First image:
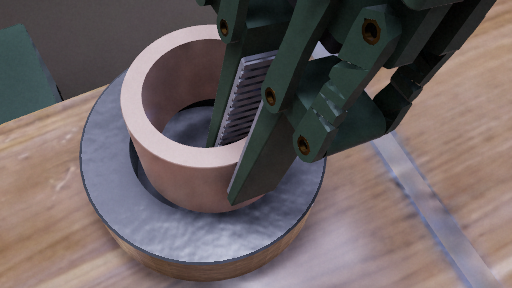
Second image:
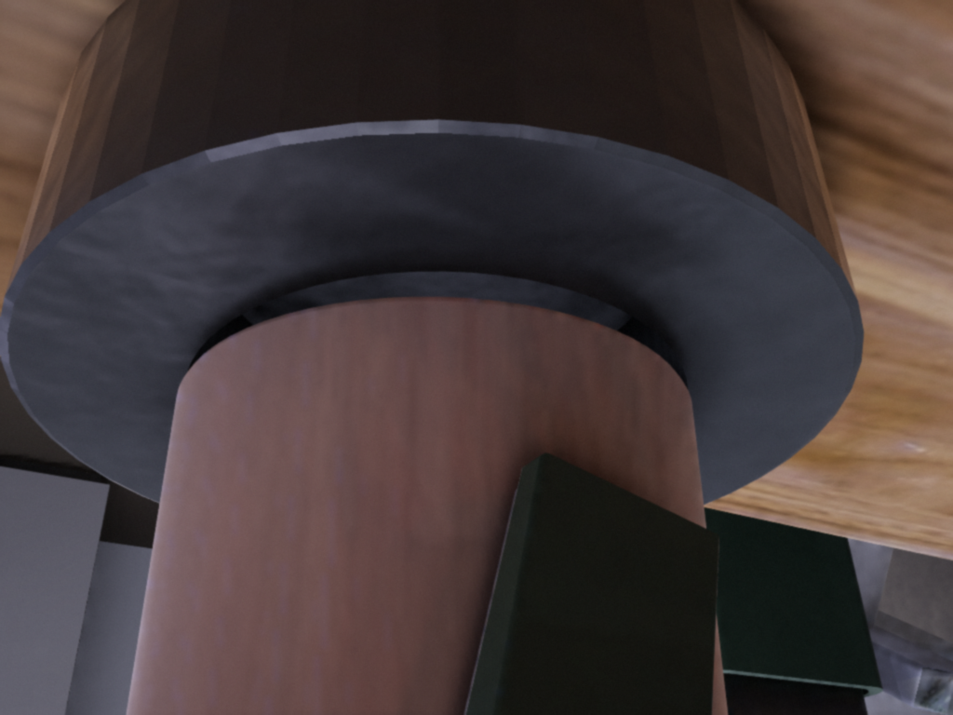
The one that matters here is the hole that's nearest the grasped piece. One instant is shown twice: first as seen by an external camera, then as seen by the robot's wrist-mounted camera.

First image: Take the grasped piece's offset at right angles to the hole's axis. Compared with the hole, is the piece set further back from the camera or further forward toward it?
Further forward

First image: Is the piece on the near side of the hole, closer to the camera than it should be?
Yes

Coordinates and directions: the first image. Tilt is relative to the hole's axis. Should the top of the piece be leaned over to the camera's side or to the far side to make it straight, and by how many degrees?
To the camera's side, 3 degrees.

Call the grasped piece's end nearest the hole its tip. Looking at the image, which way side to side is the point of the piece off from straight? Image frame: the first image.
Right

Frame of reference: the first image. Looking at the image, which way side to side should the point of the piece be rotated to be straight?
Left

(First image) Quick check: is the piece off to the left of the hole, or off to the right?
It's off to the right.
